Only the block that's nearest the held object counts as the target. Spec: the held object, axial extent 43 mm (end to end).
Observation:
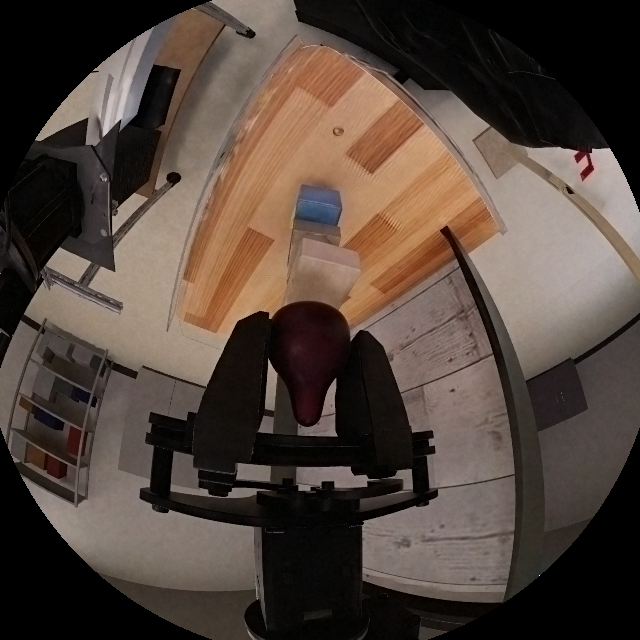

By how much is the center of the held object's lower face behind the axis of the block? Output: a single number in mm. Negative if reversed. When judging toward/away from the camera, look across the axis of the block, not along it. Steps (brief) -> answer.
Leading end at (308, 317), block at (312, 307)
Gap along the axis ≈ 19.5 mm
Pushed straight on, it lands at (310, 283)
Its miss has a component of 23.5 px toward the viewer
Scale that way ≈ 1.33 px/mm
Offset = 23.5 / 1.33 = 17.7 mm
=> -17.7
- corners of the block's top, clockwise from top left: (300, 256), (363, 272), (321, 339), (276, 332)
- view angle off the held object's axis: 55°
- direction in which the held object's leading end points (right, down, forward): [-0.01, -0.83, 0.56]
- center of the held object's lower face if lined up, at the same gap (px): (311, 339)
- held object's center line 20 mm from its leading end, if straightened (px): (307, 362)
